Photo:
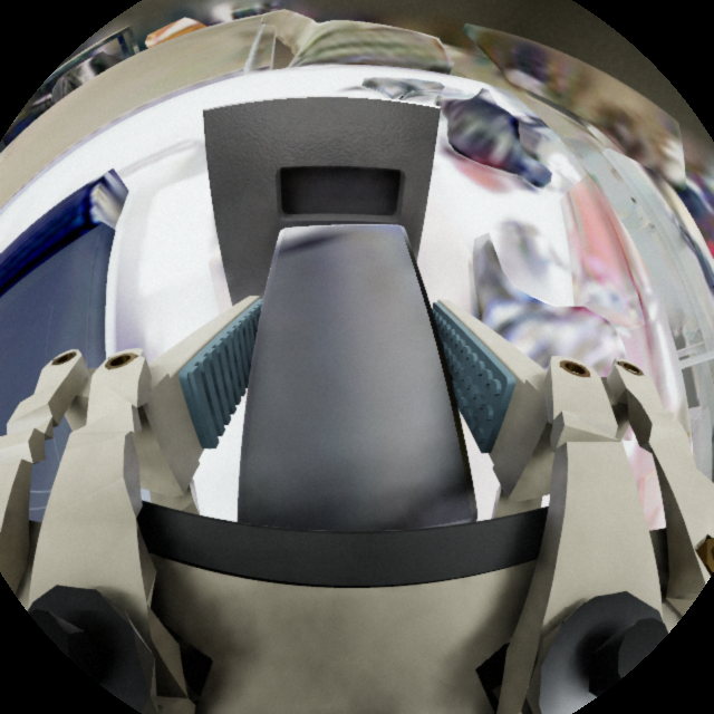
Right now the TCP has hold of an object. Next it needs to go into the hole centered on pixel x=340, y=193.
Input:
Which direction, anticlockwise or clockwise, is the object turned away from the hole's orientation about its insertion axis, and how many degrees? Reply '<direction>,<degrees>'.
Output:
anticlockwise,2
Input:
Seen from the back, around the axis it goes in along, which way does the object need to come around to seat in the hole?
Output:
Clockwise
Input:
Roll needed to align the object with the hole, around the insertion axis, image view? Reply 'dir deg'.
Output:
cw 2
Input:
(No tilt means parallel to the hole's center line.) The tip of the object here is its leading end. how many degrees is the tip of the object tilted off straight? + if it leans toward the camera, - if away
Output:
+12°
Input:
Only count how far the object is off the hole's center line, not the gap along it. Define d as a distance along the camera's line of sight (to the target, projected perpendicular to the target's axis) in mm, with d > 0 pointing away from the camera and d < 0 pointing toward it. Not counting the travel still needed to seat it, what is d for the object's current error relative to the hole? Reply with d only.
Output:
23.2
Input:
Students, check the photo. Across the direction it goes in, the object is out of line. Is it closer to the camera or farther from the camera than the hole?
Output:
Farther
